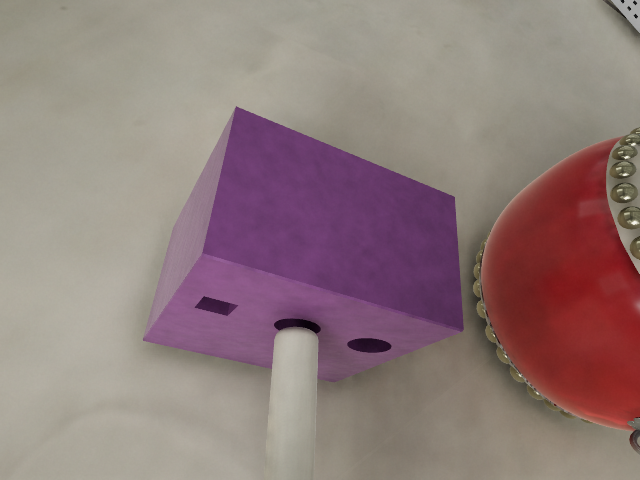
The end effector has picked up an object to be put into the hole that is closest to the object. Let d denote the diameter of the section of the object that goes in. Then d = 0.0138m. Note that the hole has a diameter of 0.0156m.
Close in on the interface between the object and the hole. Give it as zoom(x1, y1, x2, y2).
zoom(170, 230, 420, 480)
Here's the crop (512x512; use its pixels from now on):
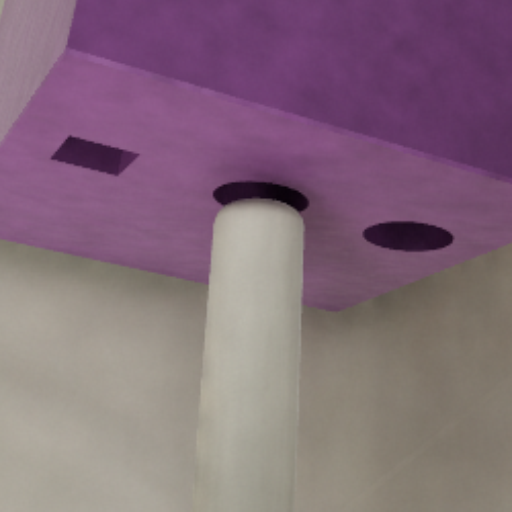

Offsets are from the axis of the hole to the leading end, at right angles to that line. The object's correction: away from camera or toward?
Away from the camera.

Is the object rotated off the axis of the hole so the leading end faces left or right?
Left

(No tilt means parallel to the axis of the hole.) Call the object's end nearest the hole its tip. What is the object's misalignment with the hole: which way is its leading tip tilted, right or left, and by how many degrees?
Left, 3 degrees
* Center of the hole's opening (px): [260, 199]
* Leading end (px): [259, 209]
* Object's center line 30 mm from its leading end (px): [248, 415]
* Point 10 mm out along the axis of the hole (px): [254, 259]
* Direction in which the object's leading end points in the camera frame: [0.03, -0.86, 0.51]
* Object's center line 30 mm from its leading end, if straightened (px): [237, 414]
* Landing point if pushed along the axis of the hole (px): [262, 182]
